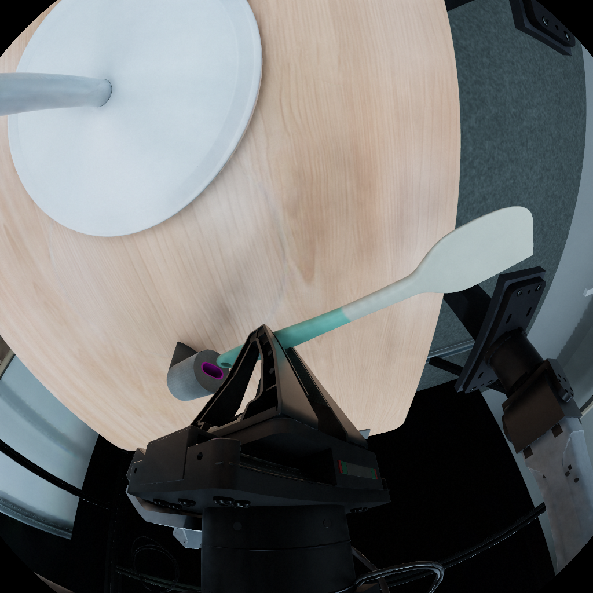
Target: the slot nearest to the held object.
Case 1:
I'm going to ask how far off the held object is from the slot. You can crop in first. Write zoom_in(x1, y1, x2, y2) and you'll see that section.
zoom_in(170, 330, 270, 430)
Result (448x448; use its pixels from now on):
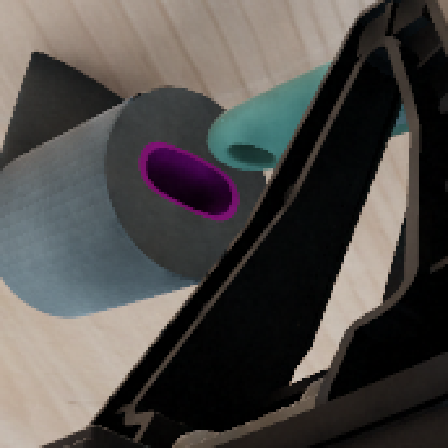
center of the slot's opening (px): (189, 181)
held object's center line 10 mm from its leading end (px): (261, 137)
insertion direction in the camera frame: [-0.77, 0.42, 0.48]
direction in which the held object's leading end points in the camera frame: [-0.78, 0.39, 0.48]
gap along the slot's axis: 14.8 mm
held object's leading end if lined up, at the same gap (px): (240, 161)
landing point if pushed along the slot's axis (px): (173, 172)
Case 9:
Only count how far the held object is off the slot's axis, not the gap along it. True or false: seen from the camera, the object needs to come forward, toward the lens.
False
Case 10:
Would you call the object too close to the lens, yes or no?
Yes
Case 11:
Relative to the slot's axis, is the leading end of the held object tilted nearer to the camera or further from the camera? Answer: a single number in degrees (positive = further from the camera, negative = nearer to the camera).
0
